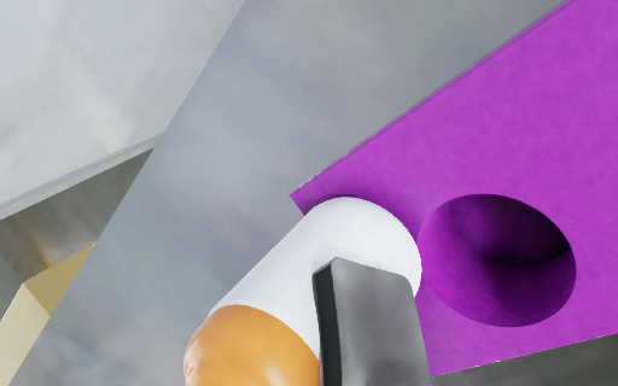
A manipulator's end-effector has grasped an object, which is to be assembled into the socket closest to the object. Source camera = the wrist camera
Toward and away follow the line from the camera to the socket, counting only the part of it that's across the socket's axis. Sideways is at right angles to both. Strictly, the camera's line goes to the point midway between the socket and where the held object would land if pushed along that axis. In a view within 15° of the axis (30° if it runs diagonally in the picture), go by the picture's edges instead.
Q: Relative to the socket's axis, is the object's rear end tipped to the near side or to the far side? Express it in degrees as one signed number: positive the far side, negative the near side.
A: -0.4
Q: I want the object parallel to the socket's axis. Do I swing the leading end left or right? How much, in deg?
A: right, 0.4°
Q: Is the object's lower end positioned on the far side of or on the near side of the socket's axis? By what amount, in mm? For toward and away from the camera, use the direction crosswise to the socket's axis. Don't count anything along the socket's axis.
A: far side, 18 mm
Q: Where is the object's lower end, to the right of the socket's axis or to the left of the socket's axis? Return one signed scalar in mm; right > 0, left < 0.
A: -27
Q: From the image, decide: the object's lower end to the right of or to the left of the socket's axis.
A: left
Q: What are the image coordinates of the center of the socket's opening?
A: [489, 263]
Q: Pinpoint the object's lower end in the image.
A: [361, 252]
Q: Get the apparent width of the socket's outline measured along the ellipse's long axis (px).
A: 164 px
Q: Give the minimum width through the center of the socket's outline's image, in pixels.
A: 128 px
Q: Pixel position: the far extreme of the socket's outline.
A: [453, 310]
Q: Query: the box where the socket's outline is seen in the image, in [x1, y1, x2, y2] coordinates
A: [416, 193, 576, 327]
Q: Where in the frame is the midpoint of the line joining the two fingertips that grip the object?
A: [308, 300]
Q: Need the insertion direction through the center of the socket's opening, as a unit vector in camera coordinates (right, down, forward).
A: [0.50, -0.39, 0.77]
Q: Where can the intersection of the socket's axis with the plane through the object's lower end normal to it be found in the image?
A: [488, 267]
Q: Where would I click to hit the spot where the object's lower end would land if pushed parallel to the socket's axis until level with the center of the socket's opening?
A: [363, 249]
